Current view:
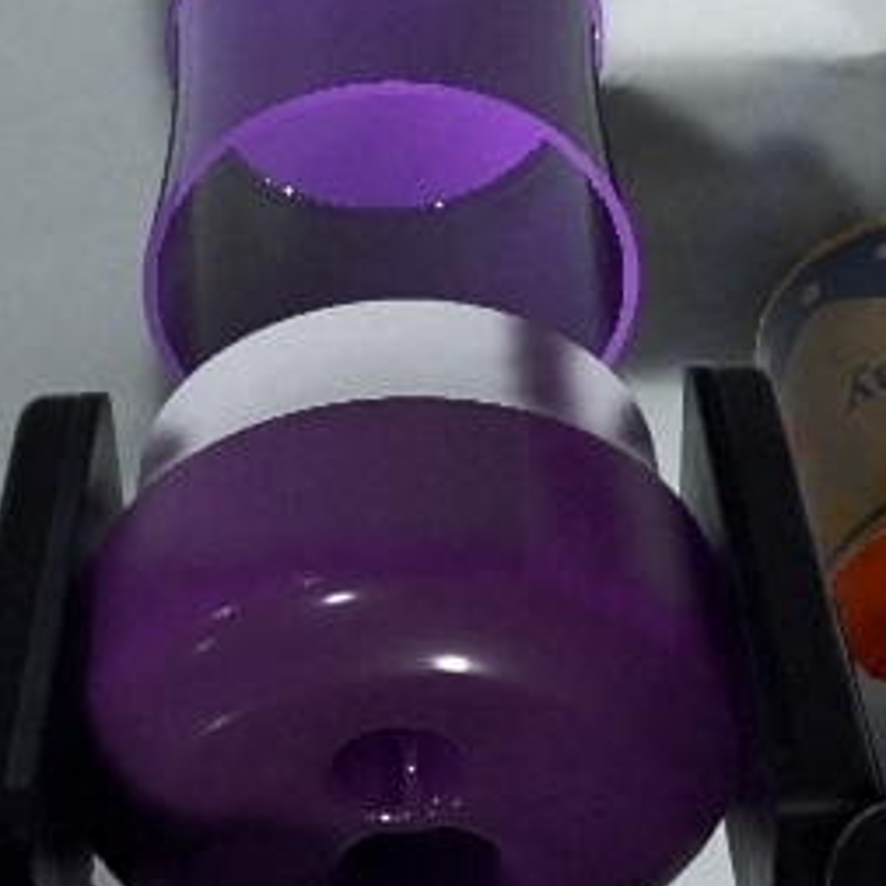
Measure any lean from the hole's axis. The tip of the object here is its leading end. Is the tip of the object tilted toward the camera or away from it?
toward
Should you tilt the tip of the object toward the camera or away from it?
away
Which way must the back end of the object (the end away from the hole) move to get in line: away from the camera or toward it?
Toward it
